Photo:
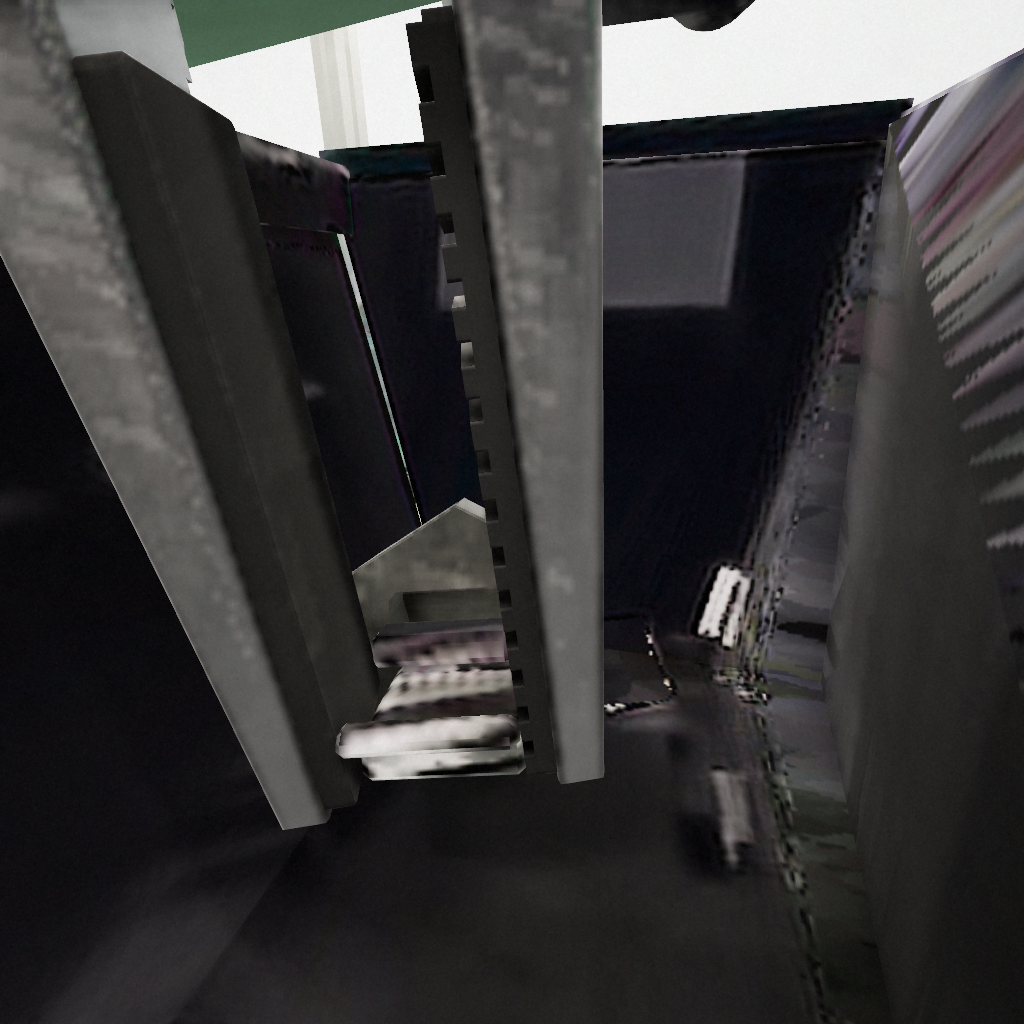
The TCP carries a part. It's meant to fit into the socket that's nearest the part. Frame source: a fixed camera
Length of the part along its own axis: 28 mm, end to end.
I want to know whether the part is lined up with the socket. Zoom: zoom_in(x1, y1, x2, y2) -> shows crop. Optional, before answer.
zoom_in(340, 520, 620, 800)
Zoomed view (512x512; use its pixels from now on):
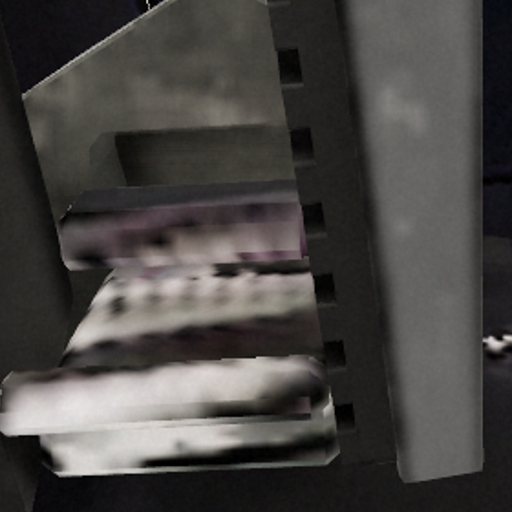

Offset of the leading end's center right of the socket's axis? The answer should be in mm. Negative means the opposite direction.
-0.6

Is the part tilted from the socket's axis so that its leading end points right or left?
Right

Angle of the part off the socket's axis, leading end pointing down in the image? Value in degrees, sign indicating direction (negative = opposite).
-3

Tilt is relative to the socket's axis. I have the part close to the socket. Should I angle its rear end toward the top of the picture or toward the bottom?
Top
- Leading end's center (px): (210, 252)
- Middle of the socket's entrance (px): (225, 211)
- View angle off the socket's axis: 15°
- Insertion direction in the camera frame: [-0.04, -0.06, 1.00]
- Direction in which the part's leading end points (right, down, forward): [0.02, -0.10, 0.99]
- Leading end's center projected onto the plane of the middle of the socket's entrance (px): (217, 211)
